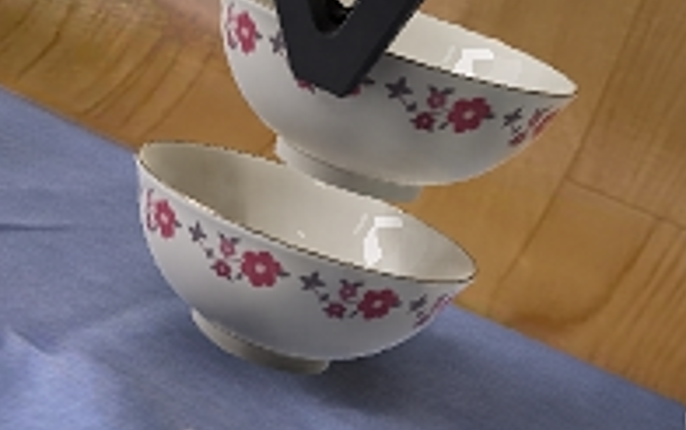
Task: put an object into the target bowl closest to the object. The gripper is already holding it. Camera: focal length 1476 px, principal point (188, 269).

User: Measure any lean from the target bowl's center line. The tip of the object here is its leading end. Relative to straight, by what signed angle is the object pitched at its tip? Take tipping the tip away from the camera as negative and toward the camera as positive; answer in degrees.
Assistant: -3°
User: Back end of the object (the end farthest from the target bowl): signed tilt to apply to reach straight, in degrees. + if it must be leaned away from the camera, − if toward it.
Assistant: 3°
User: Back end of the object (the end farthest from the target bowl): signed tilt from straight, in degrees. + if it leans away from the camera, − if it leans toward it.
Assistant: -3°
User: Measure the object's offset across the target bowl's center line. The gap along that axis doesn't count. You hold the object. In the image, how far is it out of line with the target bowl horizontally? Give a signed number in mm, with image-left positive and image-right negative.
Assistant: -6.3 mm
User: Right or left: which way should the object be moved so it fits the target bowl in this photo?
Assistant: left
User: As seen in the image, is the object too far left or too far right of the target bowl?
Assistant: Too far right
